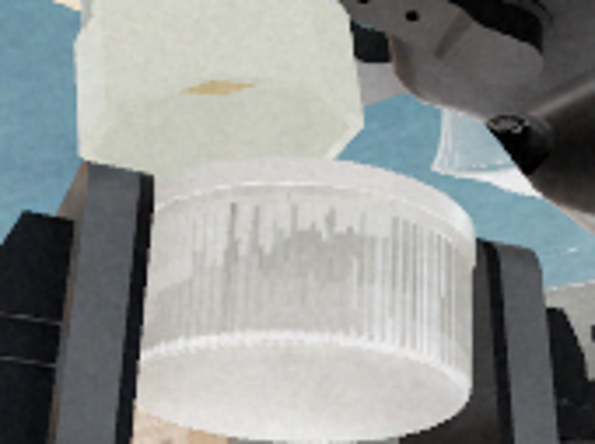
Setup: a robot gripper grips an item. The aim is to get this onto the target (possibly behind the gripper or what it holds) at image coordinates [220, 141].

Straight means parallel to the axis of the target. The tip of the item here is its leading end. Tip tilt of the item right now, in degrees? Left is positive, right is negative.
-8.2°

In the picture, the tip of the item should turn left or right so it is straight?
left

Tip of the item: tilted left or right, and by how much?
Right by 8.2°

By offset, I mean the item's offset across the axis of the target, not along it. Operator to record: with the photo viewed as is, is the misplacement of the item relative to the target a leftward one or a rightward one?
Rightward

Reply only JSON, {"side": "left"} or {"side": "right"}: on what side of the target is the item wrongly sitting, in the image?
{"side": "right"}

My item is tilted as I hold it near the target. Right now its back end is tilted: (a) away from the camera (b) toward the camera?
b
